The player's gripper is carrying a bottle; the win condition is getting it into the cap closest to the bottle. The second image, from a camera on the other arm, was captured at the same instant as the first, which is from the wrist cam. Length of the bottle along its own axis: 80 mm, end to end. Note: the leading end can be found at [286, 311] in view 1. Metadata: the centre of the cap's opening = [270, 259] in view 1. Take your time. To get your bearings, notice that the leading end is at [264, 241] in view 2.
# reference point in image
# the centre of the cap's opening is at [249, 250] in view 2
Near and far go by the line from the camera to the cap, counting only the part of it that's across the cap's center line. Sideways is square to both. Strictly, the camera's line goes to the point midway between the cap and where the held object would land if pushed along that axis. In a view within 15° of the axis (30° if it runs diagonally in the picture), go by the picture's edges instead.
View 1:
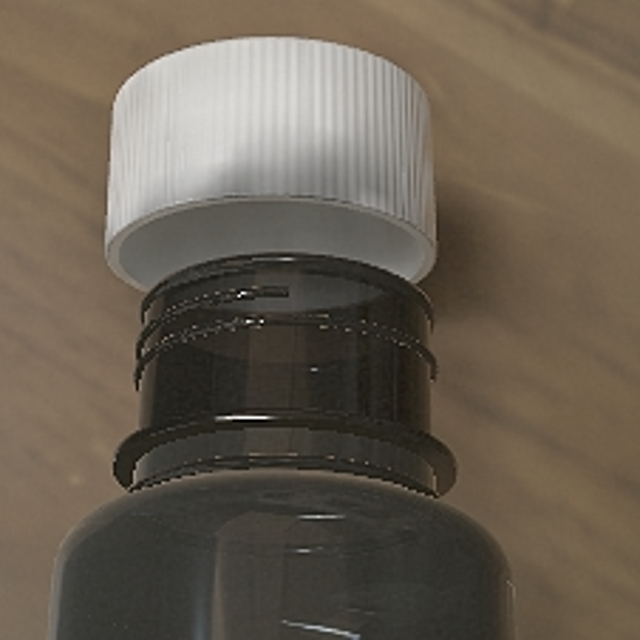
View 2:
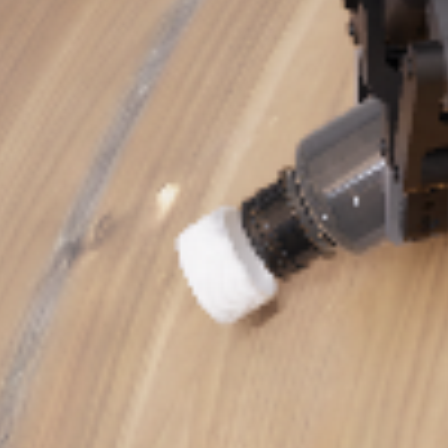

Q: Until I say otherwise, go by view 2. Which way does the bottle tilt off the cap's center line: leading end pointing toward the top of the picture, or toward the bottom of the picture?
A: Down
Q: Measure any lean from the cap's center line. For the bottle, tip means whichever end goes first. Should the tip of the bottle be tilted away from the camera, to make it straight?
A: No
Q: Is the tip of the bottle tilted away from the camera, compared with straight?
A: Yes
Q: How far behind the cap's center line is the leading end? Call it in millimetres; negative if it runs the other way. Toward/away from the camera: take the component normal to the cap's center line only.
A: 2.4
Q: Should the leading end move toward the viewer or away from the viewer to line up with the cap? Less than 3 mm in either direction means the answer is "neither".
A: neither
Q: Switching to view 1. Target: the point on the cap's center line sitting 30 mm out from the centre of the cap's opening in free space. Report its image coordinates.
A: [269, 530]
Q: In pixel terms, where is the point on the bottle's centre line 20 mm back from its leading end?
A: [284, 487]
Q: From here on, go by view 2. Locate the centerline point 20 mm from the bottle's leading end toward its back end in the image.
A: [312, 209]
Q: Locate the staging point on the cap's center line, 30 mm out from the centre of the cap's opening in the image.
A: [324, 205]
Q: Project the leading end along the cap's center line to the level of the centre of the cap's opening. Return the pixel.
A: [250, 249]
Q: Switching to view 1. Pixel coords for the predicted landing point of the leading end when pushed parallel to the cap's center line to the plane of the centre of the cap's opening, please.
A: [286, 265]
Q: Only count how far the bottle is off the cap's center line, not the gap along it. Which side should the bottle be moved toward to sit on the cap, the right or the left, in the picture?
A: left
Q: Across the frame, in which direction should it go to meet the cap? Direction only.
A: left
